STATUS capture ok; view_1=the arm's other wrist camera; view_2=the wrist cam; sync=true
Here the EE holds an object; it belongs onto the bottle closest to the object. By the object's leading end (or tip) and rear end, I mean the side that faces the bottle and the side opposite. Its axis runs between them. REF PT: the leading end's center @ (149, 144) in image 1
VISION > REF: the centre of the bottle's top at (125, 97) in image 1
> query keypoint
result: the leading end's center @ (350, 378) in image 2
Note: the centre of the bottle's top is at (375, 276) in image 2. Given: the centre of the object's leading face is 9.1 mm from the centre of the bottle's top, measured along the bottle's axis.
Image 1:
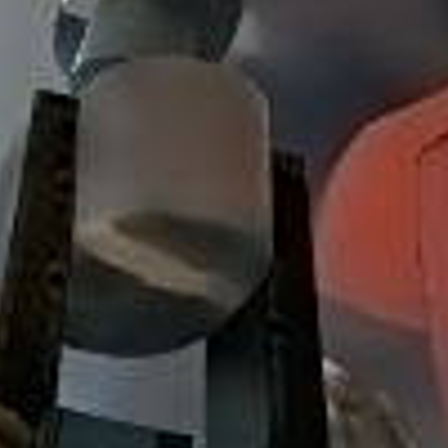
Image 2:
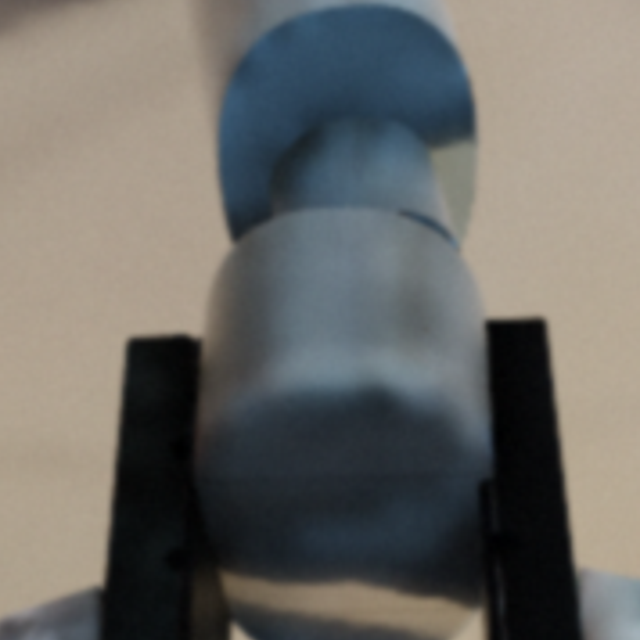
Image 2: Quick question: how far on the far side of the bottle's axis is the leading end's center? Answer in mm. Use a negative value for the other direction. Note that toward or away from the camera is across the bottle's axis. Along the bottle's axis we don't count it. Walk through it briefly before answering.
Image 2: leading end at (350, 378), bottle at (375, 276)
Image 1: leading end at (149, 144), bottle at (125, 97)
Let g be the gap along the axis, d the offset away from image 2's camera, and s the offset to the right in image 2
s ≈ -5.0 mm
In image 2 it looks 9.2 mm out along the axis: 0.74 g + 0.68 d + 0.02 s = 9.2
In image 1 it looks 5.2 mm out along the axis: 0.8 g - 0.6 d - 0.03 s = 5.2
Solving: g = 9.1 mm, d = 3.7 mm
=> +3.7
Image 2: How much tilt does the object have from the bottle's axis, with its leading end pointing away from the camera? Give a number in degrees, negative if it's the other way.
+4
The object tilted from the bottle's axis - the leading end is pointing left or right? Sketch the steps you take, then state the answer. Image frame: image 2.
Leading end at (350, 378)
20 mm back along its center line: (349, 542)
If it were straight, that would be at (390, 544)
The difference has a component of 38.5 px left
At about 10.99 px/mm, that's 38.5 / 10.99 = 3.5 mm
Its rear end leans asin(3.5 / 20) = 10° that way, so its leading end points right
=> right
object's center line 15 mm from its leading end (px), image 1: (142, 250)
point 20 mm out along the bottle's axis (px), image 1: (91, 215)
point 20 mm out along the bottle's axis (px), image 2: (416, 429)
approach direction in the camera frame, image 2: [-0.23, -0.78, 0.59]
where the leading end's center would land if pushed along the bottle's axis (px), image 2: (334, 312)
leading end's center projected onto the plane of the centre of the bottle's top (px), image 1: (161, 93)
